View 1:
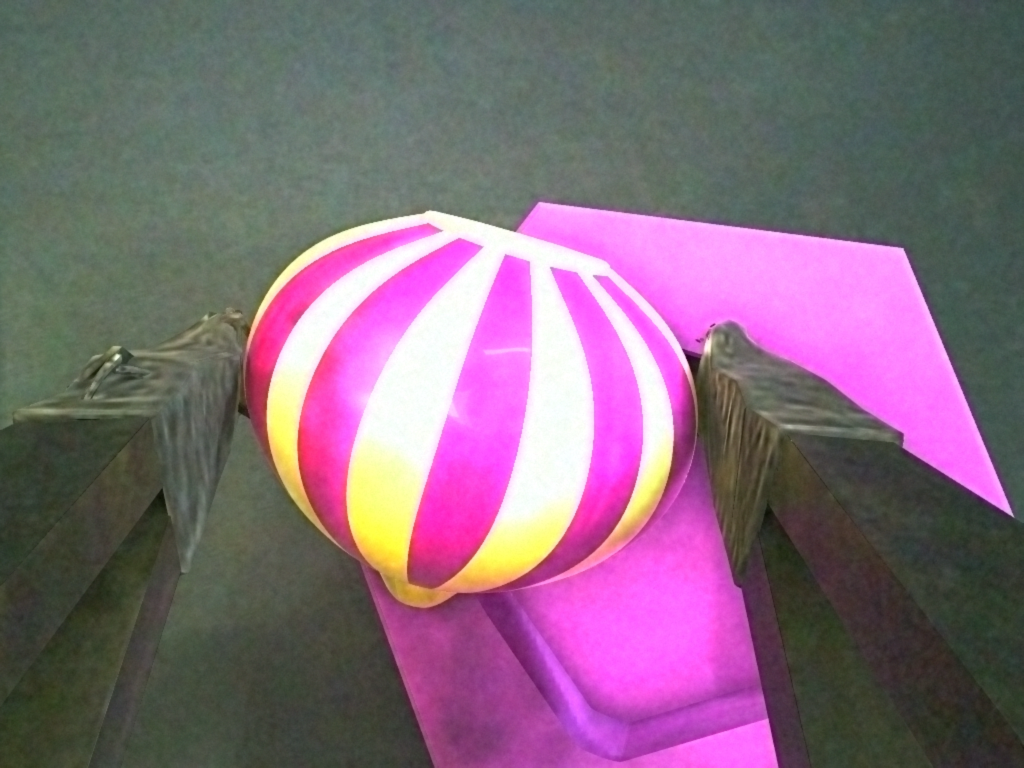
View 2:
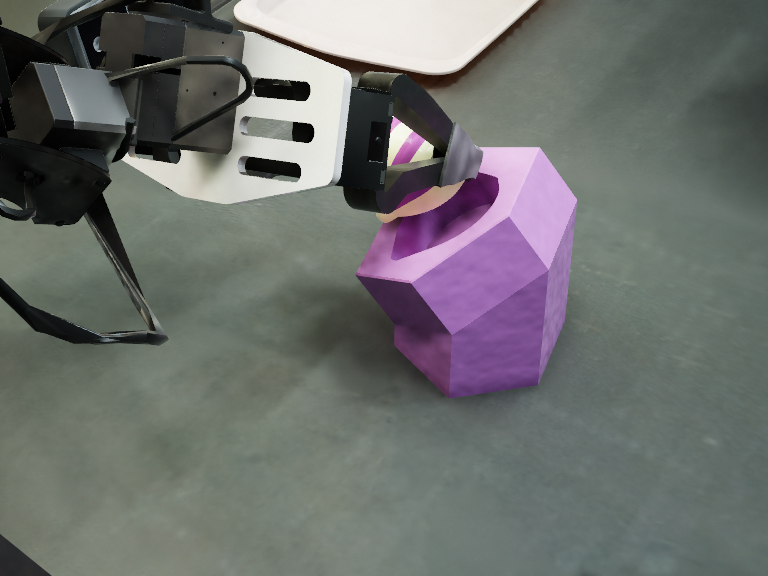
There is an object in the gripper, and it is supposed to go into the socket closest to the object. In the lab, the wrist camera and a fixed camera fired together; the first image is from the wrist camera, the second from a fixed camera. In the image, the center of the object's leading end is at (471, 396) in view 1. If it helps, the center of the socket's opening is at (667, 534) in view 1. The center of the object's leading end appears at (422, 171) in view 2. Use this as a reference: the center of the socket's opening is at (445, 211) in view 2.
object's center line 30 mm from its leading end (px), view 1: (470, 480)
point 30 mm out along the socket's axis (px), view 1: (655, 569)
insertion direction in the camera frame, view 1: [0.18, 0.01, 0.98]
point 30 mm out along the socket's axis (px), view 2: (405, 157)
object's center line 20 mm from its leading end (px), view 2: (396, 146)
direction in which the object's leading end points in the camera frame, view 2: [0.58, 0.49, 0.65]
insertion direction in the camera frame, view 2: [0.58, 0.72, 0.38]
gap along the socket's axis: 9 mm
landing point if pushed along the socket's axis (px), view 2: (434, 187)
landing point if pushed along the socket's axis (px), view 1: (485, 396)

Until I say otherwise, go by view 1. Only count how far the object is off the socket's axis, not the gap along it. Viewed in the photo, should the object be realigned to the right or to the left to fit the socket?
Right

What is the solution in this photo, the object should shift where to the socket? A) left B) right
B

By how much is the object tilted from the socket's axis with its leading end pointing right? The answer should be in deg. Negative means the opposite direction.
-12

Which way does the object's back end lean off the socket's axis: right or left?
right

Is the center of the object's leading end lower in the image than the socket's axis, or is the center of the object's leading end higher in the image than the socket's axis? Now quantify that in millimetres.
higher, 18 mm

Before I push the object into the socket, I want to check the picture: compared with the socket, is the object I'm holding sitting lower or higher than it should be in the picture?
higher

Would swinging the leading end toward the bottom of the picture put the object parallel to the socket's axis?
yes

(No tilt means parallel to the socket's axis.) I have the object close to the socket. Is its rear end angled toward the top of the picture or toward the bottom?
Bottom

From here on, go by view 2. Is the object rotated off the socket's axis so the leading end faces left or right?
right

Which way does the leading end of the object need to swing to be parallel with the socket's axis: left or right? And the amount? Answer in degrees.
left, 8°
